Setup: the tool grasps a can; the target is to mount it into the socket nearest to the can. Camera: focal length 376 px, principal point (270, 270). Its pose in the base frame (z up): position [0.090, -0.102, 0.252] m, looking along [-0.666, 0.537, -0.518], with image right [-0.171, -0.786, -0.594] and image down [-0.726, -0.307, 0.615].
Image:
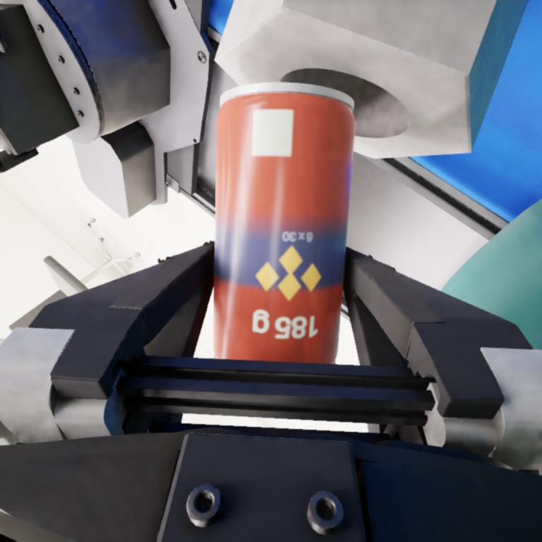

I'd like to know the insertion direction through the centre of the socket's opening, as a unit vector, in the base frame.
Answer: [0.66, 0.00, -0.75]
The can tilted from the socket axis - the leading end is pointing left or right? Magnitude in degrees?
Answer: left, 17°
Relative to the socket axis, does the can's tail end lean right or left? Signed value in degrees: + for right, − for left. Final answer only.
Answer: 17
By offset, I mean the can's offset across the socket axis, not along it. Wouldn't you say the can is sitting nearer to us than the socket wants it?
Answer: Yes
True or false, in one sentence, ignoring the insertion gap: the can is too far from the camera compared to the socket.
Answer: False, it is not too far from the camera.
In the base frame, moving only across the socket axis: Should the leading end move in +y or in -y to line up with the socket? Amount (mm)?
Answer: -y, 14.5 mm
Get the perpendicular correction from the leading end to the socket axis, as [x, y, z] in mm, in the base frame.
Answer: [-12.4, -14.5, -10.9]
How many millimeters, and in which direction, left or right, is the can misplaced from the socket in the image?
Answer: 21.3 mm, left
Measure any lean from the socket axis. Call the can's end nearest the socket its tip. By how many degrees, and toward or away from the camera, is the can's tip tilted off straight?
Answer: 7 degrees, toward the camera.
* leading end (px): (286, 103)
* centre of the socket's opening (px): (342, 107)
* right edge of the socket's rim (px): (405, 131)
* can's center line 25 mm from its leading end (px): (283, 170)
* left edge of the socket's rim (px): (279, 84)
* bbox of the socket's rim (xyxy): [279, 68, 410, 137]
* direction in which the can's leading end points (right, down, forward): [0.04, -0.98, -0.17]
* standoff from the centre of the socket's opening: 8.1 mm
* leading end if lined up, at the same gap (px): (335, 127)
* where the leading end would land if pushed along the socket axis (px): (293, 83)
